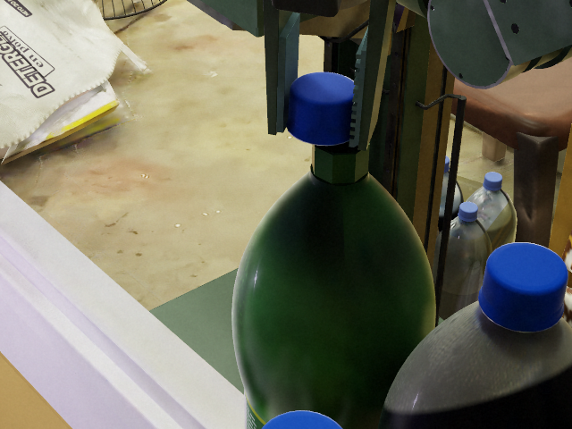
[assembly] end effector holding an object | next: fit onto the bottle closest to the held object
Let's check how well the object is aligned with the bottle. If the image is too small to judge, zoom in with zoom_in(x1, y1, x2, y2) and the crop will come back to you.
zoom_in(210, 40, 360, 190)
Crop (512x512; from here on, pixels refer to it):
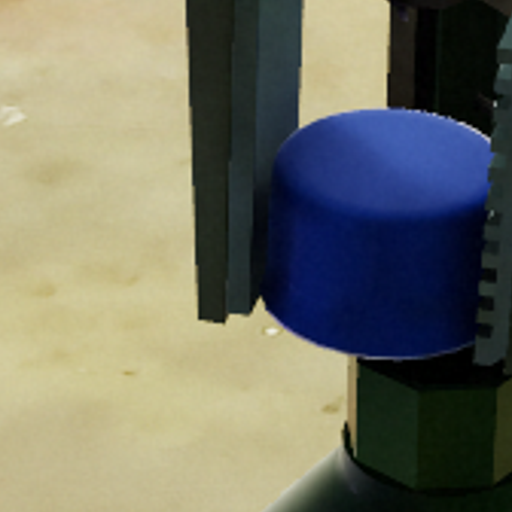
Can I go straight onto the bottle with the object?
No. Move the object 0.79 cm to the right and 0.10 cm nearer to the camera. Then guide it straight on.
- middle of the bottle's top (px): x=446, y=336
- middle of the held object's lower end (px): x=385, y=290
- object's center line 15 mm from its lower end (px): x=391, y=186
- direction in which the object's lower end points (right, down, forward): [-0.03, 0.80, 0.60]
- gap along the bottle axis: 0.59 cm
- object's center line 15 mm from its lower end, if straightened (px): x=388, y=187
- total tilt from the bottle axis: 2 degrees
